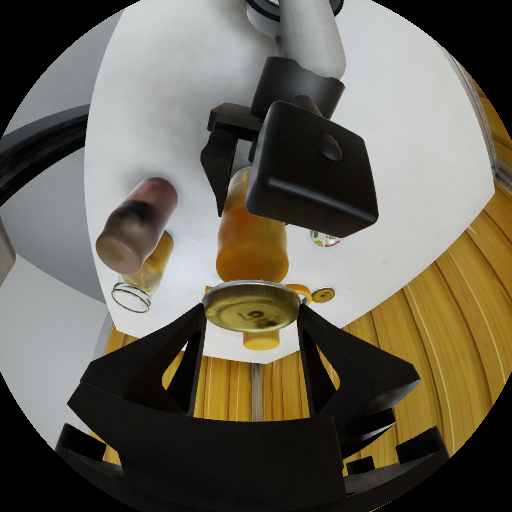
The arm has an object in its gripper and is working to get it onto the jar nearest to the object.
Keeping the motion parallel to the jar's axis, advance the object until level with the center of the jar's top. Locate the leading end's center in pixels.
(251, 271)

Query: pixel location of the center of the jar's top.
(252, 273)

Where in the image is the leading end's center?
(251, 304)

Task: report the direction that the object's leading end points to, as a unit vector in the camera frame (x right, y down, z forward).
[0.00, -0.76, 0.65]

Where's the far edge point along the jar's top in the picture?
(252, 292)

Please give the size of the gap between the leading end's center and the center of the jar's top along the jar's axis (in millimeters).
26.3

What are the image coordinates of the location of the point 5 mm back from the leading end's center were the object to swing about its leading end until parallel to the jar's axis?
(251, 312)

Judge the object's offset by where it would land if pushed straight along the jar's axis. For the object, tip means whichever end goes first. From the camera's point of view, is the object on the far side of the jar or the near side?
The near side

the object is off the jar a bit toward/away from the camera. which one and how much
toward, 2.2 mm

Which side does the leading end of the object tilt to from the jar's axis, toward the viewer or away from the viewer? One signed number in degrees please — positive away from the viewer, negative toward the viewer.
-4

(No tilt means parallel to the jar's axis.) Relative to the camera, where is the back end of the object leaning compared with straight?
Away from the camera

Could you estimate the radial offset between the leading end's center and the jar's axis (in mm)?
2.3

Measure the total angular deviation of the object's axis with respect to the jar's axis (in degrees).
4
